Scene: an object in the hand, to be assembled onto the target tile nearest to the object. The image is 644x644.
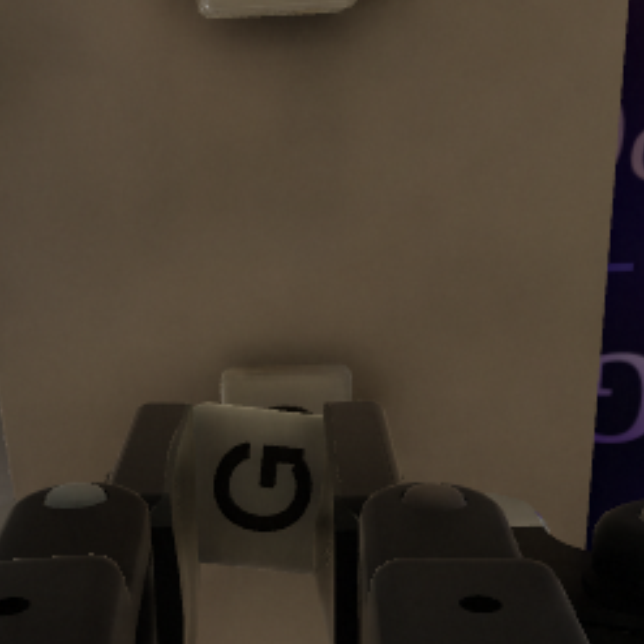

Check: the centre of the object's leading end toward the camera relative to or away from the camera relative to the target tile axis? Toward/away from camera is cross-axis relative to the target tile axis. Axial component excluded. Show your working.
Leading end at [263, 487], target tile at [287, 436]
Gap along the axis ≈ 29.8 mm
Pushed straight on, it lands at [270, 406]
Its miss has a component of 29.3 px toward the camera
Scale that way ≈ 6.41 px/mm
Offset = 29.3 / 6.41 = 4.6 mm
Final answer: toward

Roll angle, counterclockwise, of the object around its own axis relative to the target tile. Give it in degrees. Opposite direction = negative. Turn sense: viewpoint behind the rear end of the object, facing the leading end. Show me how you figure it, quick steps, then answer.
Across its leading end, its midline runs from [186, 478] to [341, 496]
Matched to the target tile, that would run from [186, 490] to [341, 485]
So it's rolled about 8° clockwise
Final answer: -8

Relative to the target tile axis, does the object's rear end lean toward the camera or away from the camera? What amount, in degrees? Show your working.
If it were straight, the object would be seen about 24° from end-on
It's seen about 5° from end-on
Its rear end leans 24 - 5 = 19° toward the camera, so its leading end points away from the camera
Final answer: toward, 19°

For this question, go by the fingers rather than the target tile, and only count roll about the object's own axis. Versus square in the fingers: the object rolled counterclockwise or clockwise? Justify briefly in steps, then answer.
Across its leading end, its midline runs from [186, 478] to [341, 496]
Square in the fingers, that would run from [186, 489] to [341, 486]
So it's rolled about 8° clockwise
Final answer: clockwise
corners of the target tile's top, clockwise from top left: [218, 375], [352, 371], [353, 494], [225, 497]
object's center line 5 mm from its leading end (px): [263, 491]
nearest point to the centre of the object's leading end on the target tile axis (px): [284, 522]
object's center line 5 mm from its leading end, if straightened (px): [262, 504]
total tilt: 19°
